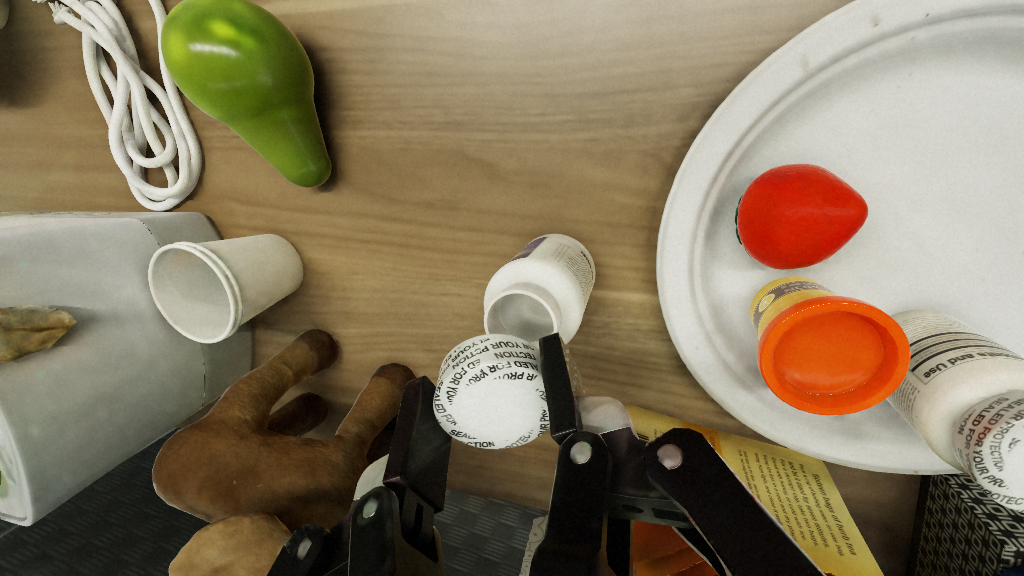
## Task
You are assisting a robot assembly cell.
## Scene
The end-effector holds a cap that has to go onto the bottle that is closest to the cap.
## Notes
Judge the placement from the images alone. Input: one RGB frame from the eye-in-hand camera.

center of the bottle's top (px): (519, 326)
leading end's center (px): (495, 374)
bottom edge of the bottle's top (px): (519, 360)
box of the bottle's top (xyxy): [484, 289, 557, 360]
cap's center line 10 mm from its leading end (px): (494, 395)
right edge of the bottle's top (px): (557, 330)
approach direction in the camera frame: [0.28, -0.31, 0.91]
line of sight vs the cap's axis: 44°
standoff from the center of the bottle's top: 32.6 mm
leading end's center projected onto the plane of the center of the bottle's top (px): (519, 335)
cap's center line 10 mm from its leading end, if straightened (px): (485, 389)

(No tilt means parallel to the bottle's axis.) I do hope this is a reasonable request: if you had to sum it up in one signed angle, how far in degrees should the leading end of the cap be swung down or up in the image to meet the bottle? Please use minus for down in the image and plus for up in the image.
-14°

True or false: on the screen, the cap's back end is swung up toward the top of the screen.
False

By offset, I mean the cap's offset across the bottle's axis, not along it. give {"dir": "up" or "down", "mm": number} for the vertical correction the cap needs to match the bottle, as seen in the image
{"dir": "up", "mm": 4.4}

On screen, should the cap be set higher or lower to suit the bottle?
higher

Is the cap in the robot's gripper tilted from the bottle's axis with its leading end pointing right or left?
left
